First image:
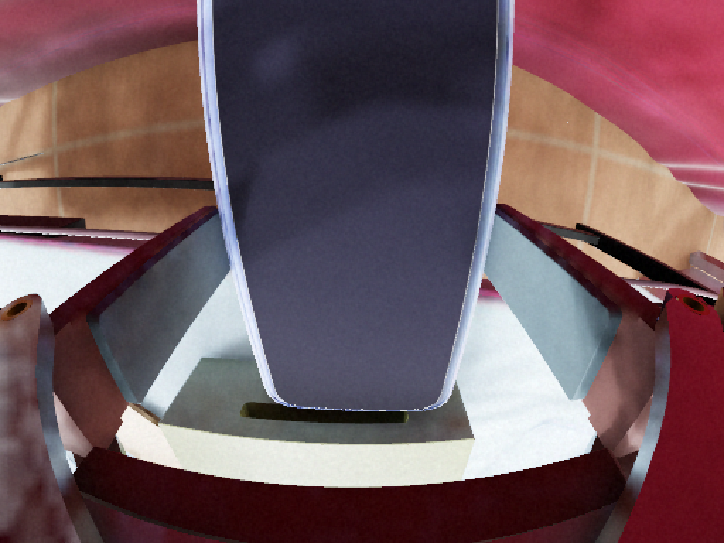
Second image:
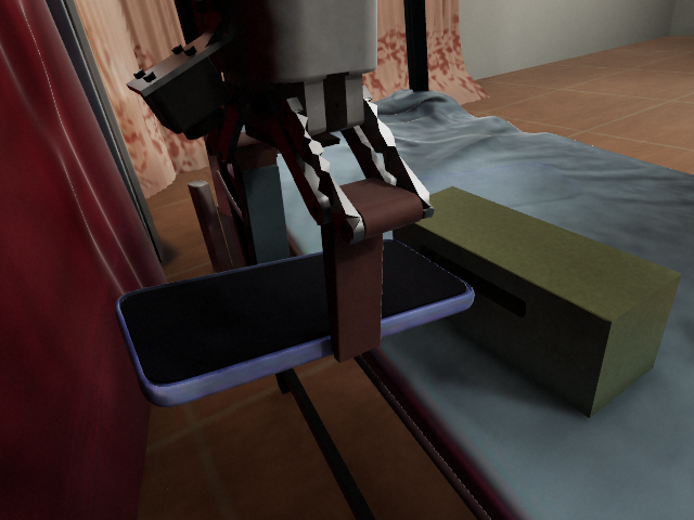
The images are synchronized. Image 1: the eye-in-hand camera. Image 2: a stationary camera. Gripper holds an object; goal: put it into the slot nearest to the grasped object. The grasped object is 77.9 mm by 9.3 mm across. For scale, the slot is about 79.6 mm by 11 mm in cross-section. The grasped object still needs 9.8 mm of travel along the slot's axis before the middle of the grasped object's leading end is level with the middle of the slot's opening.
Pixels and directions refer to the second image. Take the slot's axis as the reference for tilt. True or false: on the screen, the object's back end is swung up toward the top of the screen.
True
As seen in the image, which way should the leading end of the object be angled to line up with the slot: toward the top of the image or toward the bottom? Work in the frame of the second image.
top
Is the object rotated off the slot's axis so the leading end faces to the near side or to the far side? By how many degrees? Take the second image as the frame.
Far side, 6°
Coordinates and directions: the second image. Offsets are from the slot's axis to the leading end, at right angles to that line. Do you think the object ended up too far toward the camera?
No
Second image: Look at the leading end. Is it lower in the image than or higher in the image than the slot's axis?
Higher
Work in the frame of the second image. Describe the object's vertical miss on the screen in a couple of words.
Too far up
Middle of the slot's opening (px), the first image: x=321, y=414
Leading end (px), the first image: x=358, y=404
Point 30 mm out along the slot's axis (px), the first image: x=315, y=364
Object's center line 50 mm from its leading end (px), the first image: x=356, y=318
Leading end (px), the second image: x=432, y=267
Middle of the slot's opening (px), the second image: x=466, y=277
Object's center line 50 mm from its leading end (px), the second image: x=359, y=286
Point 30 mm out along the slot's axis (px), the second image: x=425, y=298
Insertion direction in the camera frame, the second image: [0.83, -0.36, 0.42]
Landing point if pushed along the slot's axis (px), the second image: x=445, y=261
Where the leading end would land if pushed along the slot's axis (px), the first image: x=358, y=419
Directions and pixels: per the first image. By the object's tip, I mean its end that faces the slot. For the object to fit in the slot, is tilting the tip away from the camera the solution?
No
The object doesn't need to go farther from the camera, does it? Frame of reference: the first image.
Yes, it does.
